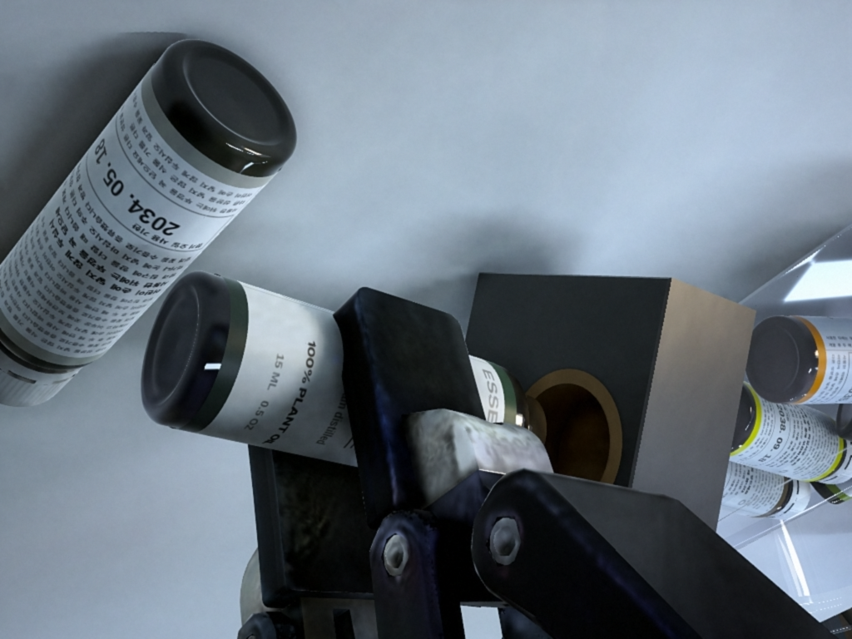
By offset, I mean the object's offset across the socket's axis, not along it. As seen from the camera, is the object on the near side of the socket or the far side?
far

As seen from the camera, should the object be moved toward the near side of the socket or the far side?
near

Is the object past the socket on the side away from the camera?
Yes

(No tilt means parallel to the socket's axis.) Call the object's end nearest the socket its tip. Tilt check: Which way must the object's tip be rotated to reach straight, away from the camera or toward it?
The tip must be rotated 2° away from the camera.

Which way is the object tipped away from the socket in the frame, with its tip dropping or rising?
dropping
